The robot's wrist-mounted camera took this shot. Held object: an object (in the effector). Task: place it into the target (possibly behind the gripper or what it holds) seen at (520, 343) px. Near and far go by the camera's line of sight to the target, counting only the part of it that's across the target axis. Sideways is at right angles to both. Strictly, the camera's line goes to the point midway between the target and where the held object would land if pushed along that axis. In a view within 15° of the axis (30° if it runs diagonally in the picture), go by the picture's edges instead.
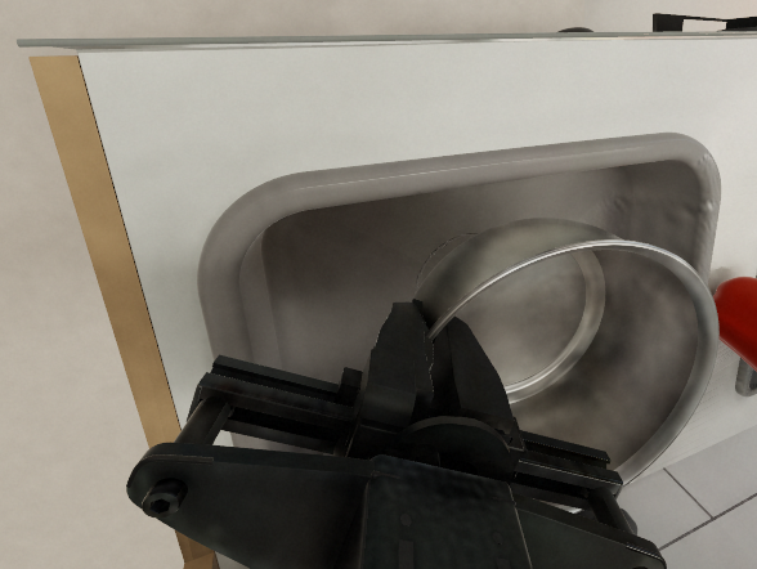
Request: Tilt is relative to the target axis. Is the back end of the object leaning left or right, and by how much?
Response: Left, 5°
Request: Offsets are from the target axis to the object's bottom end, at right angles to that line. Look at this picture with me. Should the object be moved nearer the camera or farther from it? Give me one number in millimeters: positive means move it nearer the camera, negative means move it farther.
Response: -23.3 mm
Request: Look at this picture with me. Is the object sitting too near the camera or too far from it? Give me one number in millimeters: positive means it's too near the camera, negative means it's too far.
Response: +23.3 mm
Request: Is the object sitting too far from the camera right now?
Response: No
